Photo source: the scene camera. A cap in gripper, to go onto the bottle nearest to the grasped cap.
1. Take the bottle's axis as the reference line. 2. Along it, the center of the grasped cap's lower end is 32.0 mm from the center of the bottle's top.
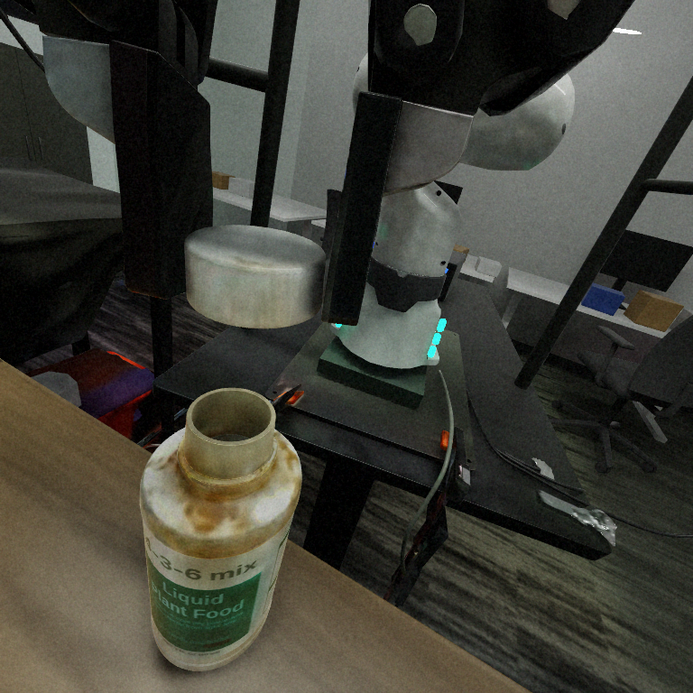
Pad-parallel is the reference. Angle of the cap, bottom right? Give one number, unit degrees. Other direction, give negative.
-1
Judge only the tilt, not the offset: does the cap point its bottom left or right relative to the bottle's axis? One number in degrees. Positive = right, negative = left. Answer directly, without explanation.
+4
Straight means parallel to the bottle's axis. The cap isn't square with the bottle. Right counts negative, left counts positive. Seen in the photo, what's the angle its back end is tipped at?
4°
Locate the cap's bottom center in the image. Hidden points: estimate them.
[257, 297]
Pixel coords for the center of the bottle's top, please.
[232, 413]
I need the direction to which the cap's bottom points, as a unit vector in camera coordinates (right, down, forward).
[-0.17, 0.83, 0.53]
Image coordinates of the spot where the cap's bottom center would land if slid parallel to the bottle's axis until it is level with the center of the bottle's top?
[244, 413]
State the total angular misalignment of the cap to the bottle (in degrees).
5 degrees
